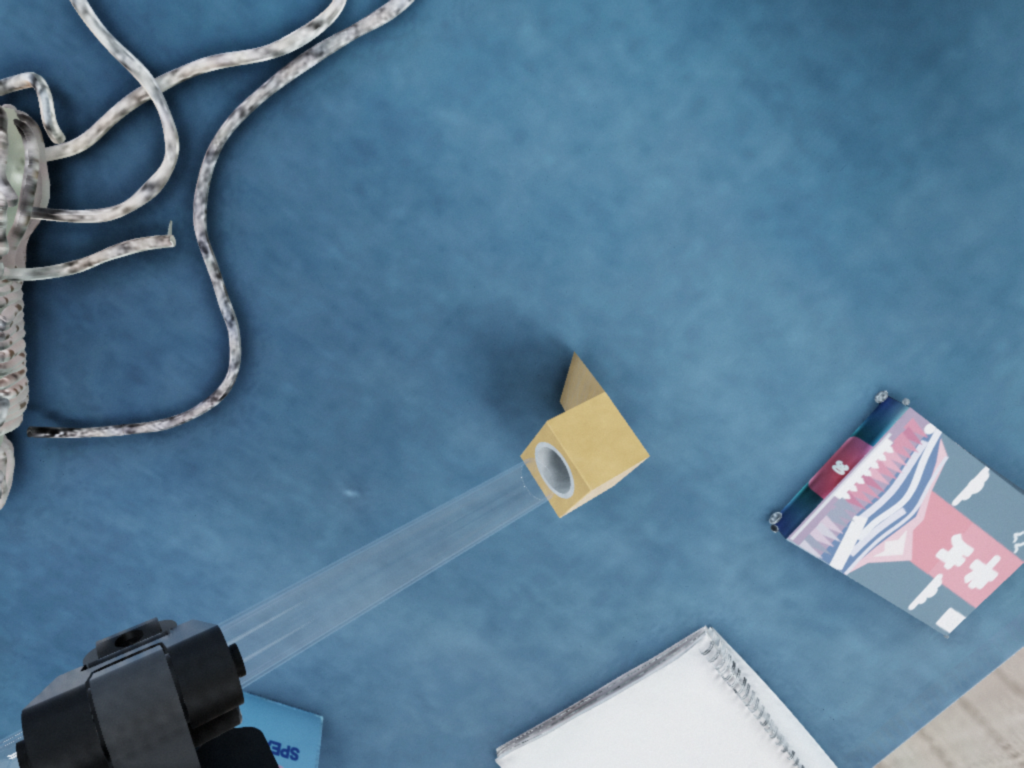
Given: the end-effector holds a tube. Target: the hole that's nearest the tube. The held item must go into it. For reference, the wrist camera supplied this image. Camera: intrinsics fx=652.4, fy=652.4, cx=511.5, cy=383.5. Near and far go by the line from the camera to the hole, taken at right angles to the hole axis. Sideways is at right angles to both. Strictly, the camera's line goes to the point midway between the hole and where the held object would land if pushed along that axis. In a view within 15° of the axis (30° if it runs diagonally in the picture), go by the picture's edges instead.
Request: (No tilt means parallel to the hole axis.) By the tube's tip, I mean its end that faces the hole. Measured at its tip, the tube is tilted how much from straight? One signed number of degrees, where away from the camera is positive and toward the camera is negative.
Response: +14°

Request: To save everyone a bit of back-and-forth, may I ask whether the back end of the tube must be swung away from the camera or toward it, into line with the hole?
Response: Away

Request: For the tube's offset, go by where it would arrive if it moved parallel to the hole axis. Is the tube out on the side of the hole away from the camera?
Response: Yes
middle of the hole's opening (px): (553, 470)
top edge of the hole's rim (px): (541, 447)
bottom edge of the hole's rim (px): (566, 493)
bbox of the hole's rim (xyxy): [538, 447, 570, 493]
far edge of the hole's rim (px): (543, 475)
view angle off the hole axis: 62°
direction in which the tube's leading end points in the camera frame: [0.69, -0.28, 0.66]
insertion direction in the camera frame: [0.80, -0.37, 0.47]
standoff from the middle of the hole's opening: 3 mm
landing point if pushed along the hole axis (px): (543, 476)
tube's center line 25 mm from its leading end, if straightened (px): (489, 506)
